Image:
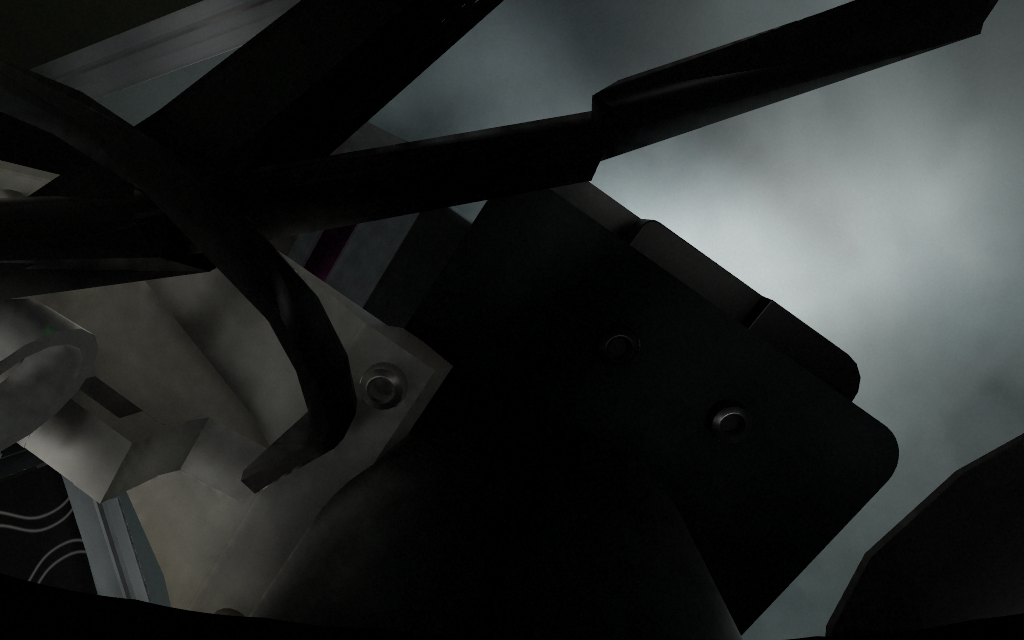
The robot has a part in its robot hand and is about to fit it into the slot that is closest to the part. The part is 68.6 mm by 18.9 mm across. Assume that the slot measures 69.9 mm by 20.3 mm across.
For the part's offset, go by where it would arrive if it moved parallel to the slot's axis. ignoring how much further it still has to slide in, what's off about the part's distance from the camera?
it's too close

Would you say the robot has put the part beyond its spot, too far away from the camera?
No

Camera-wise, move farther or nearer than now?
Farther

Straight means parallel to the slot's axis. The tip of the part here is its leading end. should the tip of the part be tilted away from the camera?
no

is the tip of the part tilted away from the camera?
yes

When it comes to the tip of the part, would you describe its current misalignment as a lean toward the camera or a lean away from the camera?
Away

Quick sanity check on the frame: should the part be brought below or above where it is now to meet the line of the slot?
Below

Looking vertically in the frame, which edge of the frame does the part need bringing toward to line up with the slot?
The bottom edge

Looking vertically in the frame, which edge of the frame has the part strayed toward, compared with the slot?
The top edge
